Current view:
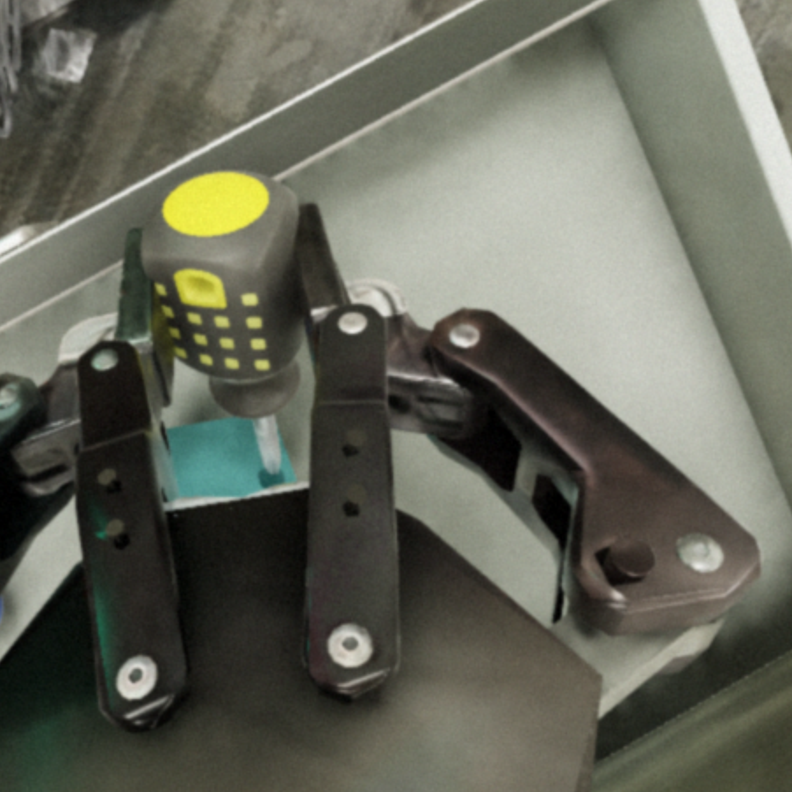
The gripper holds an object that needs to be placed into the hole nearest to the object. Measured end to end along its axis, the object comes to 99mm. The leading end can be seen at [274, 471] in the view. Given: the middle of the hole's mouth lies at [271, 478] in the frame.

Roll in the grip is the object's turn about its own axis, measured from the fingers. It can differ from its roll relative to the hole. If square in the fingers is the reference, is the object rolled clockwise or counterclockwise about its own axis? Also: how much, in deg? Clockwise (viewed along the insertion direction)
Can't tell exactly from this view: somewhere between 23° clockwise and 5° counterclockwise. A closer look or another angle would help.

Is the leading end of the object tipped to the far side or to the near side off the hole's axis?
far side

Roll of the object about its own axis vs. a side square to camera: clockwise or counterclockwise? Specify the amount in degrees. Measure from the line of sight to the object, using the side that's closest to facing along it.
Can't tell exactly from this view: somewhere between 30° clockwise and 2° clockwise. A closer look or another angle would help.

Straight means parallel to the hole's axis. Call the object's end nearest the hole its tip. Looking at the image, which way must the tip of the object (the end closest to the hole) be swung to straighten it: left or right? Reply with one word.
left
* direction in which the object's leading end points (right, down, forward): [0.13, 0.71, 0.69]
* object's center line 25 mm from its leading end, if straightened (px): [281, 416]
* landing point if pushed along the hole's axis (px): [273, 477]
